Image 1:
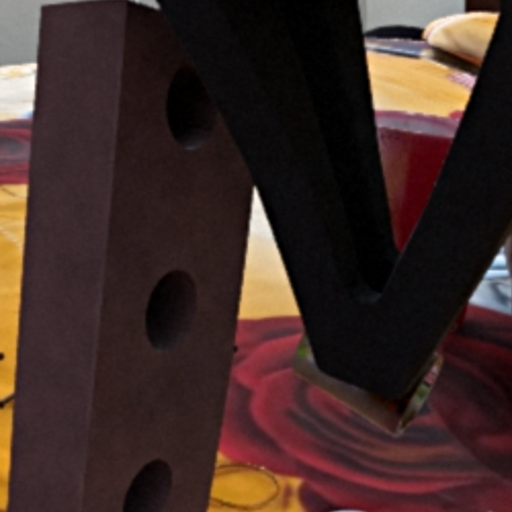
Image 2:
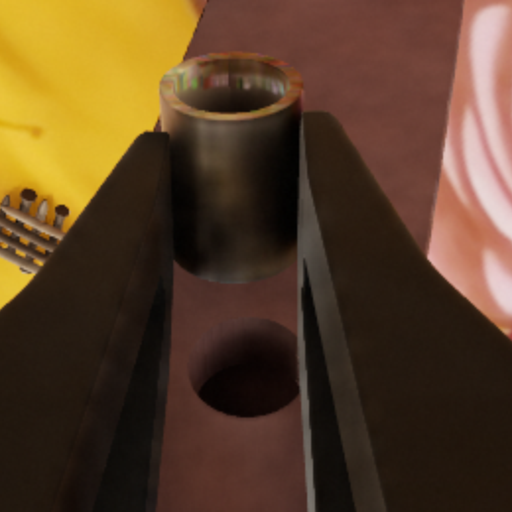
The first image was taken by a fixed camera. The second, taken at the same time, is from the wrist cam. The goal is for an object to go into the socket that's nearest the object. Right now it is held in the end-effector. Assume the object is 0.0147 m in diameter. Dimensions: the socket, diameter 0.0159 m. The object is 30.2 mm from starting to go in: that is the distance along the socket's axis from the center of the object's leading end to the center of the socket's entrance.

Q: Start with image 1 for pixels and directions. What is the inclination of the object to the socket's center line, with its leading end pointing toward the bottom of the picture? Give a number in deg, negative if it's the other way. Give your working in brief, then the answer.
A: Leading end at (317, 335)
10 mm back along its center line: (367, 365)
If it were straight, that would be at (371, 351)
The difference has a component of 15.0 px toward the bottom of the picture
At about 6.26 px/mm, that's 15.0 / 6.26 = 2.4 mm
Its rear end leans asin(2.4 / 10) = 14° that way, so its leading end points toward the top of the picture
=> -14
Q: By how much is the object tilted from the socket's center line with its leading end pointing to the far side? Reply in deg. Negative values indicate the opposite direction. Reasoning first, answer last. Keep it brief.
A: If it were straight, the object would be seen about 66° from end-on
It's seen about 73° from end-on
Its rear end leans 73 - 66 = 7° to the far side, so its leading end points to the near side
=> -7
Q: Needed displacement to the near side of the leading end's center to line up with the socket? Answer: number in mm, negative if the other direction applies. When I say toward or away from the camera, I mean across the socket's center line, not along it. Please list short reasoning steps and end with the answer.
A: Image 1: leading end at (317, 335), socket at (172, 311)
Image 2: leading end at (236, 242), socket at (248, 365)
Let g be the gap along the axis, d the offset away from image 1's camera, and s the offset downward in image 1
s ≈ -2.6 mm
In image 1 it looks 24.3 mm out along the axis: 0.82 g + 0.57 d + 0.01 s = 24.3
In image 2 it looks -0.6 mm across the axis (right is positive): -0.88 d + 0.48 s = -0.6
Solving: g = 30.2 mm, d = -0.7 mm
=> -0.7
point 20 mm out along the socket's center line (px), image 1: (263, 336)
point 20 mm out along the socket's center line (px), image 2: (243, 277)
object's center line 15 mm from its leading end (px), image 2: (232, 126)
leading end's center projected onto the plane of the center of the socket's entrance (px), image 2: (244, 382)
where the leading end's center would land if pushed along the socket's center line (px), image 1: (173, 297)
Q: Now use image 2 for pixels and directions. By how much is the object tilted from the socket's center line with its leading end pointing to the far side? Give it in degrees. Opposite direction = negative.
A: -15
